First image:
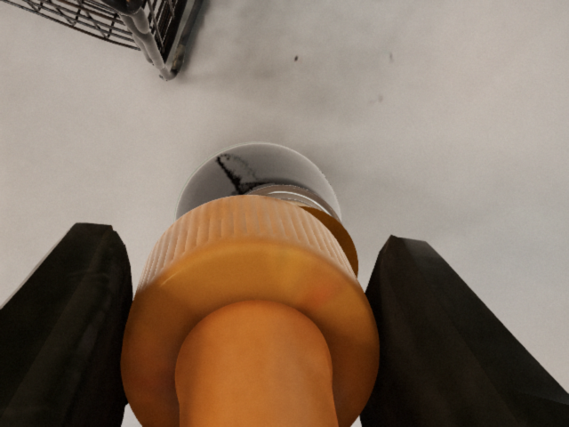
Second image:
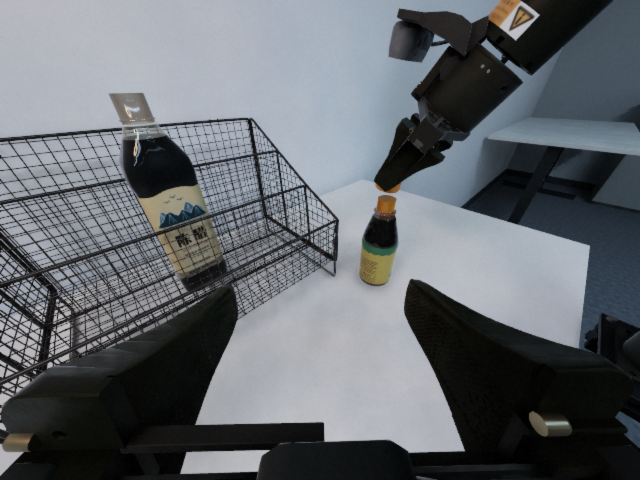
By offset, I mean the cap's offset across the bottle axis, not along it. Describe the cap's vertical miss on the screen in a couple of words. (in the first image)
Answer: Too far up
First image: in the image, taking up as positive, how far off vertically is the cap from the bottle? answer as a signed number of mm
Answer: +0.9 mm
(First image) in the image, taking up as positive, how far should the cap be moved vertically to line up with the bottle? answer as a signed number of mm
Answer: -0.9 mm
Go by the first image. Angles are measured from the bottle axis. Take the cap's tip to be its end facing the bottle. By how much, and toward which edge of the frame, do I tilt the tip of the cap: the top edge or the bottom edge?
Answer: 9° toward the bottom edge
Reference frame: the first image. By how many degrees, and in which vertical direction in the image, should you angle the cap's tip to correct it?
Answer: 9° down
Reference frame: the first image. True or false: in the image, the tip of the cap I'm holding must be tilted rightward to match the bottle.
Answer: False
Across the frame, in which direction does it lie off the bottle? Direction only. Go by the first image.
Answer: left
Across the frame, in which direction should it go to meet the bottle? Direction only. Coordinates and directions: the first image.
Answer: right
